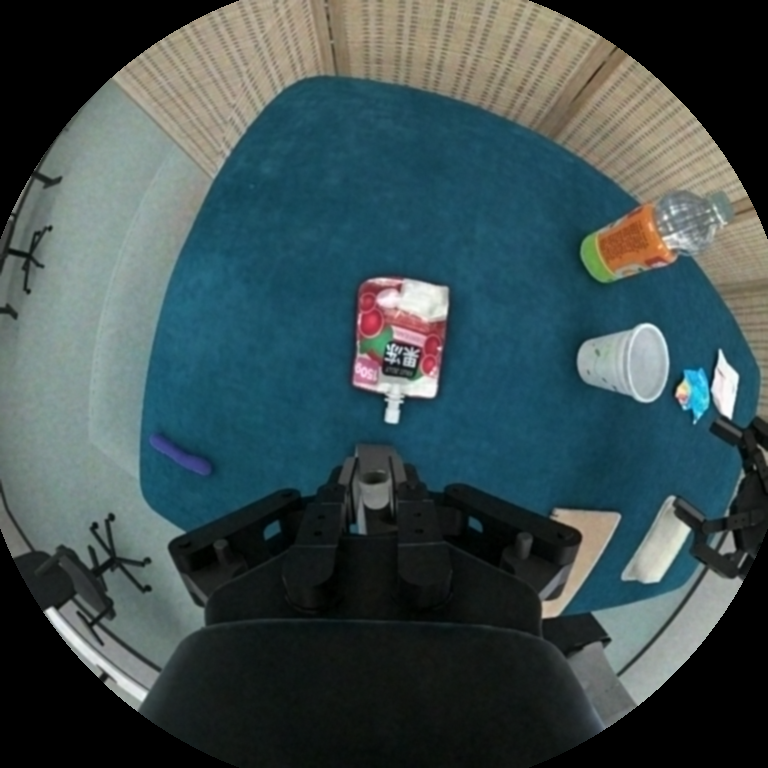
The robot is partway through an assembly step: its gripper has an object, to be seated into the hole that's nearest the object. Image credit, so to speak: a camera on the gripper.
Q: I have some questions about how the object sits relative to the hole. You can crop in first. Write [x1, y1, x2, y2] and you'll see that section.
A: [310, 440, 430, 560]
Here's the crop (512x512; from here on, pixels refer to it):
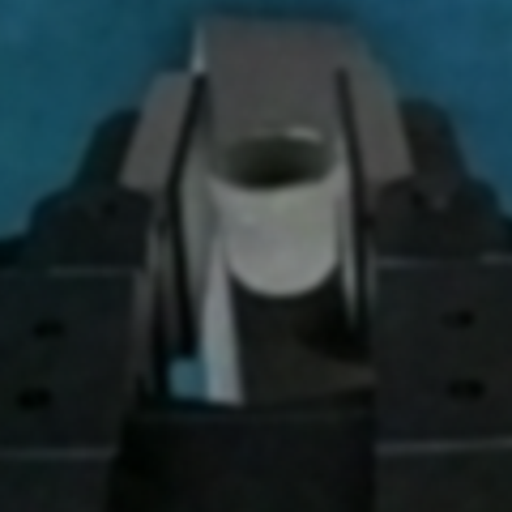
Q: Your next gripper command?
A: Swing the object's tail end 8 degrees to the right and 6 degrees further from the camera, pivoting on its leading end. Move the object 11.4 mm to the right and 4.1 mm nearer to the camera. Then slide it straight in.
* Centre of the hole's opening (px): (365, 323)
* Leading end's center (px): (283, 268)
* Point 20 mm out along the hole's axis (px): (382, 188)
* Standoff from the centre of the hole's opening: 4.7 mm
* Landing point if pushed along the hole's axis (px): (280, 298)
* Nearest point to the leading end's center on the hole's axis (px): (369, 292)
